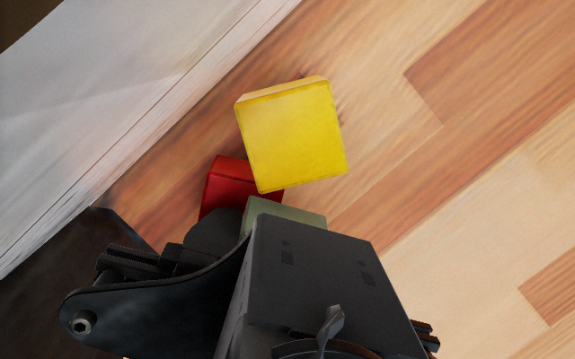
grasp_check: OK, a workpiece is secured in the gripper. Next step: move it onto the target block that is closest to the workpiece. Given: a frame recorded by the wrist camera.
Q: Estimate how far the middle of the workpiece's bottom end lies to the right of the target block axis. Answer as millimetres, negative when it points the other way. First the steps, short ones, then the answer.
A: Leading end at (276, 238), target block at (238, 215)
Gap along the axis ≈ 8.2 mm
Pushed straight on, it lands at (276, 230)
Its miss has a component of 39.0 px to the right
Scale that way ≈ 2.59 px/mm
Offset = 39.0 / 2.59 = 15.1 mm
Answer: 15.1

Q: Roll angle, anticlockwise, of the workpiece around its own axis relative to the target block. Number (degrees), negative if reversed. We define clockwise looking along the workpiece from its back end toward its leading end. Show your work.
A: Across its leading end, its midline runs from (238, 228) to (313, 248)
Matched to the target block, that would run from (238, 230) to (314, 246)
So it's rolled about 4° clockwise
Answer: -4

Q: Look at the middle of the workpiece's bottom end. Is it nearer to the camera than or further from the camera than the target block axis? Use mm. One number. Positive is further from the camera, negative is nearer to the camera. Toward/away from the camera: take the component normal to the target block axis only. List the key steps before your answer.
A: Leading end at (276, 238), target block at (238, 215)
Gap along the axis ≈ 8.2 mm
Pushed straight on, it lands at (276, 230)
Its miss has a component of 11.8 px further from the camera
Scale that way ≈ 2.4 px/mm
Offset = 11.8 / 2.4 = 4.9 mm
Answer: 4.9
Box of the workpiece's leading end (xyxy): [228, 193, 326, 280]
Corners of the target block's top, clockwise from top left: (206, 171), (285, 188), (268, 256), (193, 242)
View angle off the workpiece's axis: 29 degrees
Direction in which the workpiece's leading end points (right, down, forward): [-0.01, -0.36, 0.93]
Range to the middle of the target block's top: 16.9 cm
